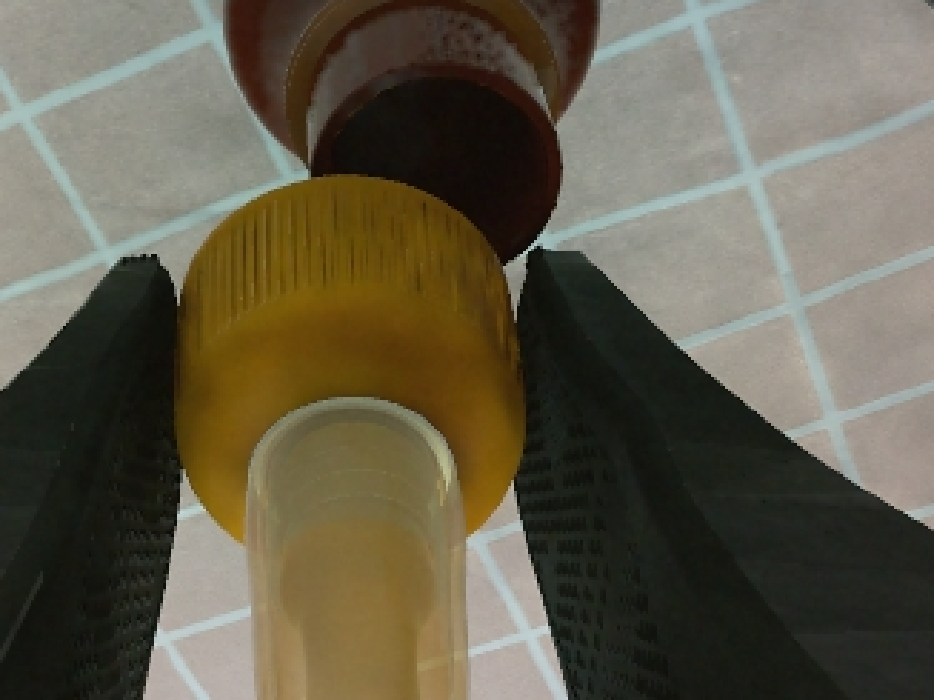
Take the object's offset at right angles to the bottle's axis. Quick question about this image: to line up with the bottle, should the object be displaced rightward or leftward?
It should be displaced rightward.
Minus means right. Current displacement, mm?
9.9 mm
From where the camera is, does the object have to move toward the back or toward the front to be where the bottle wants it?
front
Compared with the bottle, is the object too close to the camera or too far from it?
Too far
